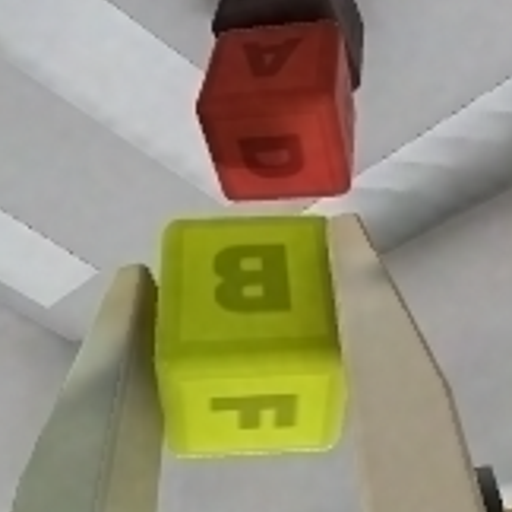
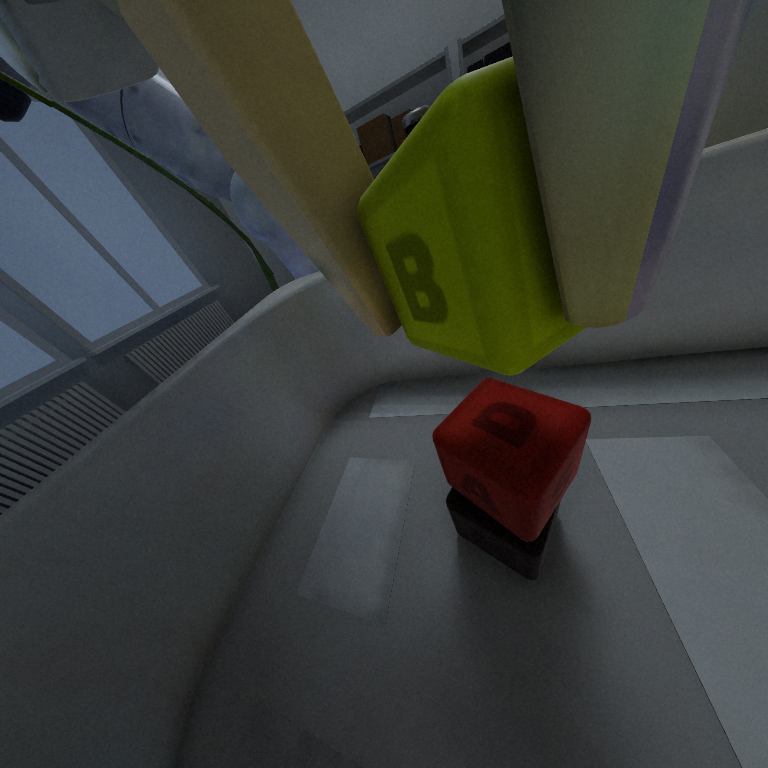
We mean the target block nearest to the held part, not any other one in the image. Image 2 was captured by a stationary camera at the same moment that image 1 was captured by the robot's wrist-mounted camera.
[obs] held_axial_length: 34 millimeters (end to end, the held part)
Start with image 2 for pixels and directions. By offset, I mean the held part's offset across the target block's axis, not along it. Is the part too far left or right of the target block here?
right

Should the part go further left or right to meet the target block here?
left

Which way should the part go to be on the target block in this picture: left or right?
left

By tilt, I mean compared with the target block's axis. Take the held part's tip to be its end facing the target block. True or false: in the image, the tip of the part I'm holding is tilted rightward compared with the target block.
True

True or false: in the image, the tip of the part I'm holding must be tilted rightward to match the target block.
False

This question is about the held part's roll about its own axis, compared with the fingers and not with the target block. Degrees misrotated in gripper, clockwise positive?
+17°

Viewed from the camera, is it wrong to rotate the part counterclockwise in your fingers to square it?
No

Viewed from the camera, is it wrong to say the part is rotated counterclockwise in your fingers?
Yes

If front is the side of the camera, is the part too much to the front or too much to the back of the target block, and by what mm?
Too much to the front, 0.8 mm.

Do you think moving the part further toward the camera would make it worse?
Yes

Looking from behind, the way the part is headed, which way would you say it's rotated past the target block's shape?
Clockwise.

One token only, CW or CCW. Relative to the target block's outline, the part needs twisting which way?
CCW

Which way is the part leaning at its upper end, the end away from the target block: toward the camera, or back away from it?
Back away from it

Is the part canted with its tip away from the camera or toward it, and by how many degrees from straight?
Tip toward the camera, 7°
